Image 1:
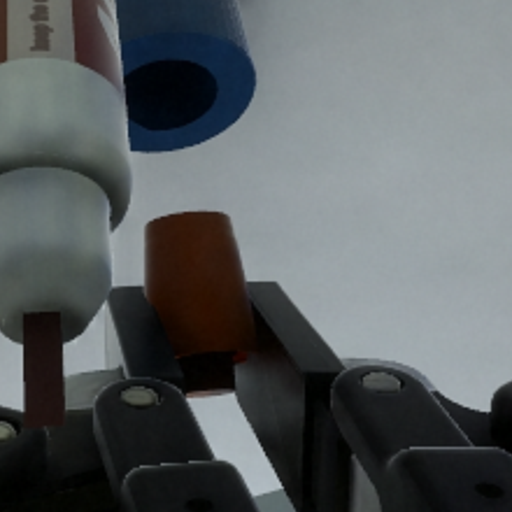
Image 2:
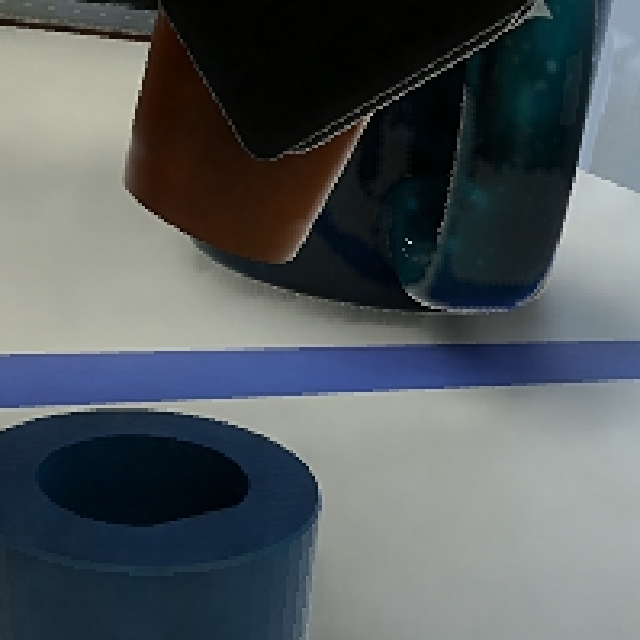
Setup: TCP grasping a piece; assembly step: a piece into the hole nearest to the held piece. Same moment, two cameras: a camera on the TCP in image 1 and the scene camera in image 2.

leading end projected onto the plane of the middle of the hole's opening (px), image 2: [199, 482]
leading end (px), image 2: [211, 215]
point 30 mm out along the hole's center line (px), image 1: [188, 236]
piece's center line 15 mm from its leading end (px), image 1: [197, 311]
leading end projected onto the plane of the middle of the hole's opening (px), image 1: [168, 113]
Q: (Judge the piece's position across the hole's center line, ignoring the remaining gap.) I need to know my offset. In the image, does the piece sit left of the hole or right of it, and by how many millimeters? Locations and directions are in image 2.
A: Right of it, 4.9 mm
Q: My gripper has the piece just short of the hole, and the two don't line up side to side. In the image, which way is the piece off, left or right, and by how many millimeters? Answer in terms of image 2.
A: Right, 4.9 mm
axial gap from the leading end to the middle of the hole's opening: 24.3 mm
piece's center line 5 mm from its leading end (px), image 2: [232, 158]
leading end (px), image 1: [187, 223]
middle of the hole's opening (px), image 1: [164, 96]
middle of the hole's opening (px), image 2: [145, 477]
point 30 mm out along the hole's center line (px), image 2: [150, 133]
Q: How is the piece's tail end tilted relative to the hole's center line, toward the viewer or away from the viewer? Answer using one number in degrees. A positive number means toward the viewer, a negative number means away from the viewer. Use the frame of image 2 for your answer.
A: 5
